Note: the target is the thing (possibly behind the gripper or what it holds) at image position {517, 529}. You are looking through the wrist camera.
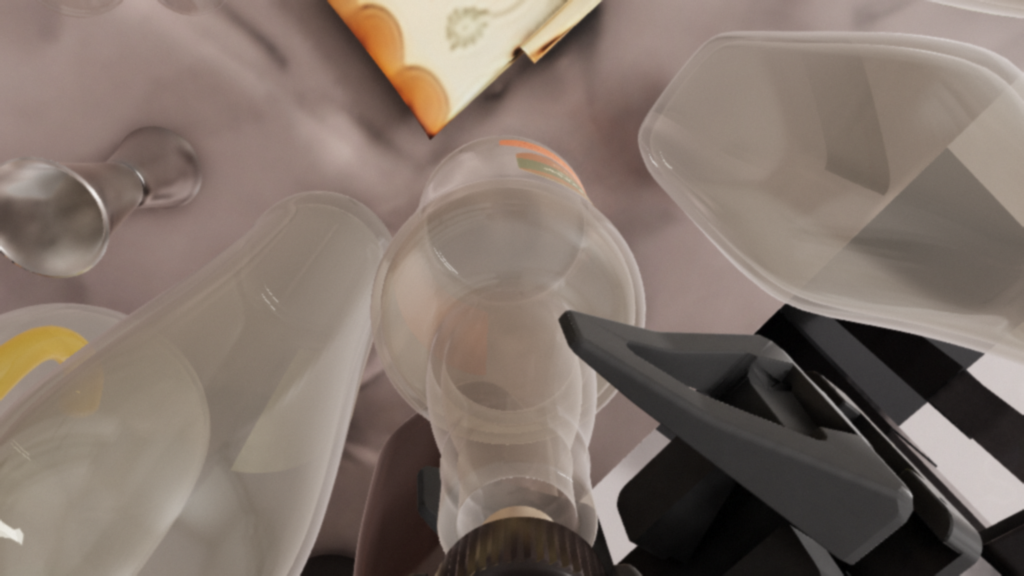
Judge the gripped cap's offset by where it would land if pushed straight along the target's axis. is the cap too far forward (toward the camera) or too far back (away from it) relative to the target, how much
too far forward, 1.6 mm
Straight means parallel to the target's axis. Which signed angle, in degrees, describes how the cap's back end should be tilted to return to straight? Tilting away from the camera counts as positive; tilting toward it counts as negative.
+10.0°
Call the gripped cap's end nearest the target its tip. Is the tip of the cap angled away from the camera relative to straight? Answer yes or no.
yes
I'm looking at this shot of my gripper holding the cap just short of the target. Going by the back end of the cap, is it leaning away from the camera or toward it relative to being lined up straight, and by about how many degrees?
Toward the camera, 10.0°
